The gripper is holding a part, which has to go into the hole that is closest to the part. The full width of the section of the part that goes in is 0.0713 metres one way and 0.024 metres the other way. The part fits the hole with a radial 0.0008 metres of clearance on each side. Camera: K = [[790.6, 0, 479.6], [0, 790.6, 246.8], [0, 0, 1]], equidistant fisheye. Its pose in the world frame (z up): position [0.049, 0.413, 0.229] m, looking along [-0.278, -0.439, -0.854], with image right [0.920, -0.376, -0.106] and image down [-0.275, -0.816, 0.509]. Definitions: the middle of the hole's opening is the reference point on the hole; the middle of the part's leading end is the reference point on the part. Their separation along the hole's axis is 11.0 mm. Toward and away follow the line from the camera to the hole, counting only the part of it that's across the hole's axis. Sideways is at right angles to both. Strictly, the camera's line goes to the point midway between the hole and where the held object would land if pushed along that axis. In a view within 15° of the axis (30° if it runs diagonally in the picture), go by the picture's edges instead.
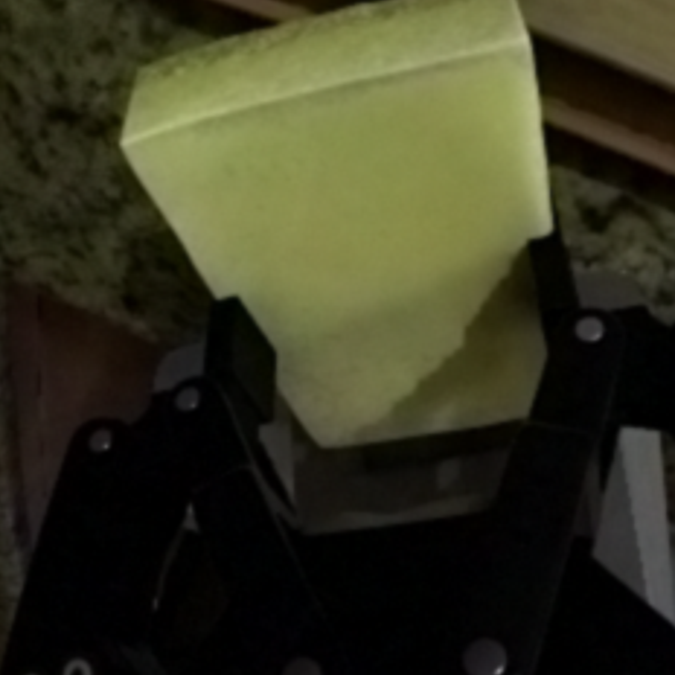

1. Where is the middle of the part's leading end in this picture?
[444, 397]

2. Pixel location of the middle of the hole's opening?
[442, 418]

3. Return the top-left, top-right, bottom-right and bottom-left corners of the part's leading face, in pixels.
[321, 384], [562, 338], [578, 408], [323, 455]

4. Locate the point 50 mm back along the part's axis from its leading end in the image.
[400, 287]

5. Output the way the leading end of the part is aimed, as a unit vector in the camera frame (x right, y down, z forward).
[0.16, 0.64, 0.76]

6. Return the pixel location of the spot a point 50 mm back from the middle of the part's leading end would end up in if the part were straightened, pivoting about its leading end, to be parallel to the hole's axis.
[349, 340]

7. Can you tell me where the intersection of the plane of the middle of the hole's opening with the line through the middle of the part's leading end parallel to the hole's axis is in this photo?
[460, 407]

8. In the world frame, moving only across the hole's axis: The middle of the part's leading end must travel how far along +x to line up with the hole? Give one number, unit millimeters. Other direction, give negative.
-5.8

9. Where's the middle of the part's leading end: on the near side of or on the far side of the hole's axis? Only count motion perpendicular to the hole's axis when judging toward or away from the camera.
near side

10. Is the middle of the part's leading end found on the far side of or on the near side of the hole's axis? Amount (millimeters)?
near side, 3.2 mm

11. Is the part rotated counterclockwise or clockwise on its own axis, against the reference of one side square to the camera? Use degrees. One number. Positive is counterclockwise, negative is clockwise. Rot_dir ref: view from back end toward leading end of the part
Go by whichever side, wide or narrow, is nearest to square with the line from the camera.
-13

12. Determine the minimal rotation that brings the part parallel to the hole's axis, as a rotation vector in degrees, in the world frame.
[12, -8, 12]

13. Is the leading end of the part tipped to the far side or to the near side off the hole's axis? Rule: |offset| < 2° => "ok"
far side

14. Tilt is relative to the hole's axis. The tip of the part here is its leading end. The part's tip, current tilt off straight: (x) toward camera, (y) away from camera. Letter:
y

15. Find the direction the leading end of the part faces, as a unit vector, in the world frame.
[-0.24, -0.91, -0.34]

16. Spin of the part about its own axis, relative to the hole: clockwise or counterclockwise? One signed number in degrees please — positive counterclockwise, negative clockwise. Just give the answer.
+3

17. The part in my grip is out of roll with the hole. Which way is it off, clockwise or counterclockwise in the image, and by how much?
Counterclockwise, by 3°.

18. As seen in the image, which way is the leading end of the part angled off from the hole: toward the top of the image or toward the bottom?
bottom

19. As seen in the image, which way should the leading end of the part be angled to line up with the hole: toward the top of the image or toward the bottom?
top
